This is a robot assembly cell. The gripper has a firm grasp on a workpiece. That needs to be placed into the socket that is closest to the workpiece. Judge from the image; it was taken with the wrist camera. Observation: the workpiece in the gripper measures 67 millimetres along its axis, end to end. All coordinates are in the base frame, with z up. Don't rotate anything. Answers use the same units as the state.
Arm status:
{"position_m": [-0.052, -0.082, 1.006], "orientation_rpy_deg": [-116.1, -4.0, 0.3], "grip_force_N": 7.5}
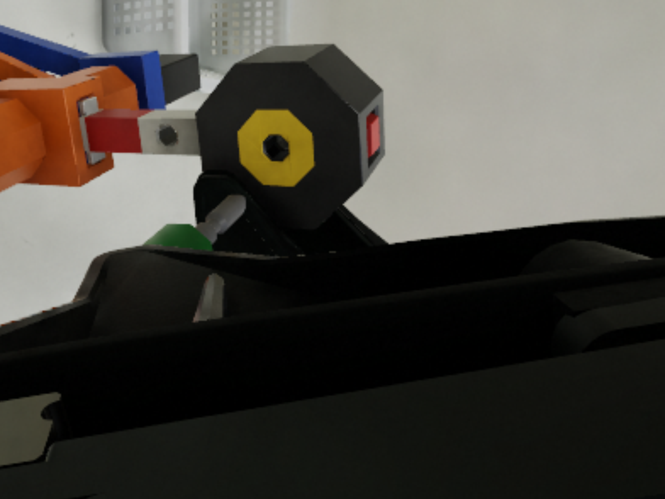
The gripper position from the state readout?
[-0.052, -0.082, 1.006]

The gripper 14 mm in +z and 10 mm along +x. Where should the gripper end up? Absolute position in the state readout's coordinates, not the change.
[-0.042, -0.082, 1.020]
